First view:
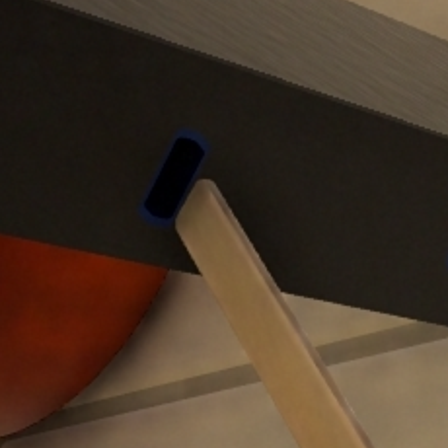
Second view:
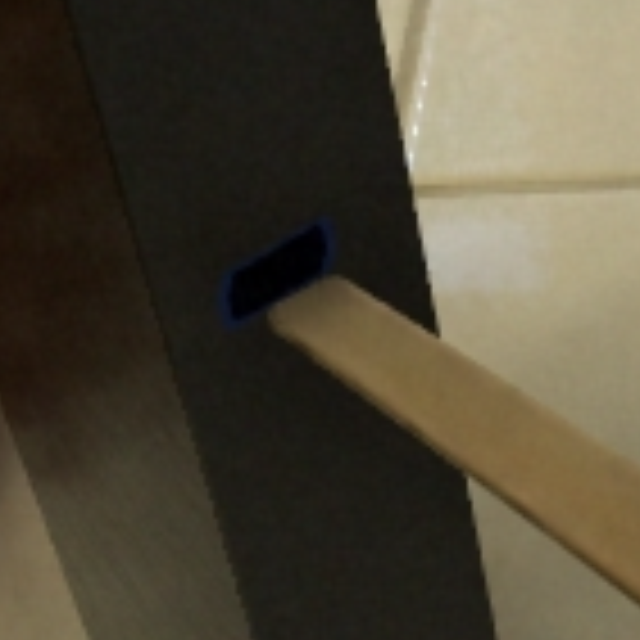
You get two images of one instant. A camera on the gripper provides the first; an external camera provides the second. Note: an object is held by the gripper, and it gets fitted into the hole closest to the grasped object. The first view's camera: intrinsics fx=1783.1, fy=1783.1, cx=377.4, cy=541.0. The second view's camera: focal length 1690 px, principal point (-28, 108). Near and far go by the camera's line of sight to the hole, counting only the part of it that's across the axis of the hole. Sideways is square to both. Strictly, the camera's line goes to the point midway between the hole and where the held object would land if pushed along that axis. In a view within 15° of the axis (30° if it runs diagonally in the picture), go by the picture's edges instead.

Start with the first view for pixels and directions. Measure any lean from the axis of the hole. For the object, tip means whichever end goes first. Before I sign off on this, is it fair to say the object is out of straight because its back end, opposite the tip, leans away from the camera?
No

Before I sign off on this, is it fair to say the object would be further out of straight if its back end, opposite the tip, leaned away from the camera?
No

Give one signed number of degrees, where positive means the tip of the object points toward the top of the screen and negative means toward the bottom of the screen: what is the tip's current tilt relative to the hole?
11
